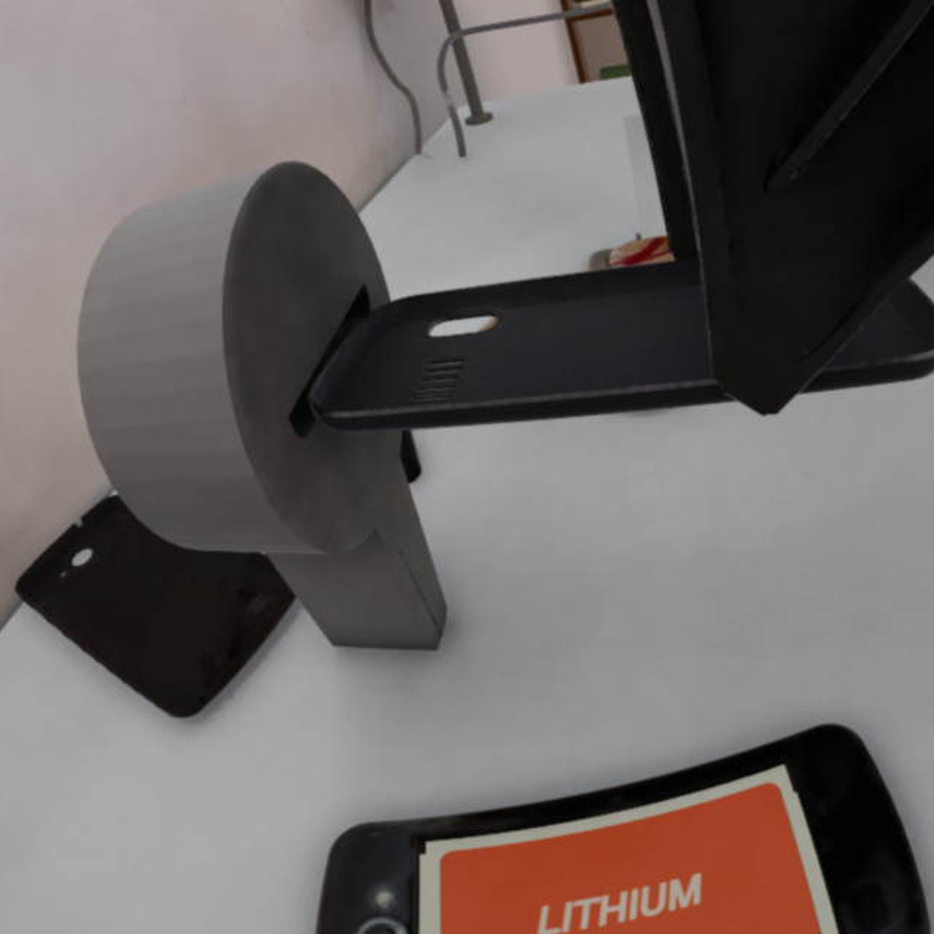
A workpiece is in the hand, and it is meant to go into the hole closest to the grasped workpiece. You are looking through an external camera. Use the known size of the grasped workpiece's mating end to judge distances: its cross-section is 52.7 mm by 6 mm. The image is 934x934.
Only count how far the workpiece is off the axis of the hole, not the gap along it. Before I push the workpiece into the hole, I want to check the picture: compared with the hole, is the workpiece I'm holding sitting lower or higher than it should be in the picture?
lower

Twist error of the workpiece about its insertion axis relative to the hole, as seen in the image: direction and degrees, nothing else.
clockwise 4.8°
